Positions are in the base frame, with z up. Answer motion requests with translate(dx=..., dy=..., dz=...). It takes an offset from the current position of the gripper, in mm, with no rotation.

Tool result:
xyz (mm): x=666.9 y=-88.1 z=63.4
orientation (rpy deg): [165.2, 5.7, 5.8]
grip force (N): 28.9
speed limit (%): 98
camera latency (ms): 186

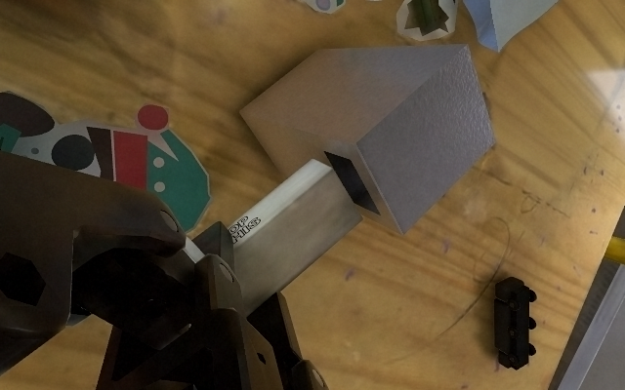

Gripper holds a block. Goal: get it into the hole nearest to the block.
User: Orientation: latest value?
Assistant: [165.2, 5.7, 5.8]
